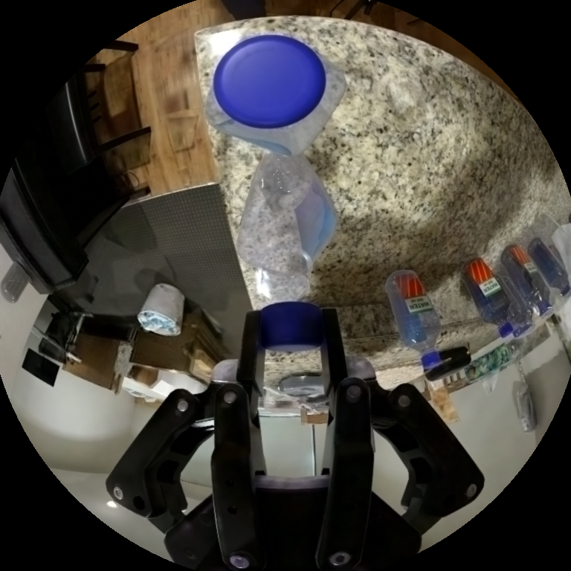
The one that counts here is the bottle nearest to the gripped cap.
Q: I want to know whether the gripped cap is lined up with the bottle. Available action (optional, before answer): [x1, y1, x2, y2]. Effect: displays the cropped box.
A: [220, 240, 350, 370]
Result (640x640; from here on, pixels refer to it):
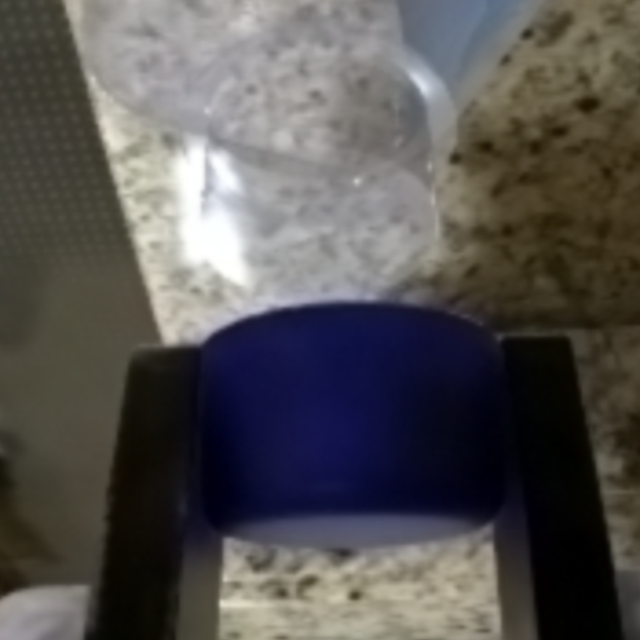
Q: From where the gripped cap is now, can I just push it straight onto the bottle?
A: Not yet. Swing the gripped cap's back end 15° nearer to the camera, pivoting on its leading end. Shift the gripped cap 2.7 mm to the left and 4.4 mm nearer to the camera. Then guide it straight on.
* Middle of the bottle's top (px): (319, 231)
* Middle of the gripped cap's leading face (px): (348, 354)
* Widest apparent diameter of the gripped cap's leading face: 302 px
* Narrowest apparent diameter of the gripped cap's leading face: 97 px
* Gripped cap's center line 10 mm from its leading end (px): (351, 450)
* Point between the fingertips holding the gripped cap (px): (350, 399)
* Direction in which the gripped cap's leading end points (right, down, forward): [-0.02, -0.90, 0.43]
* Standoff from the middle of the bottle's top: 12.7 mm
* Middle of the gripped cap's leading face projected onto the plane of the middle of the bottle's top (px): (344, 256)
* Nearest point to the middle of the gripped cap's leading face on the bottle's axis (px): (321, 330)
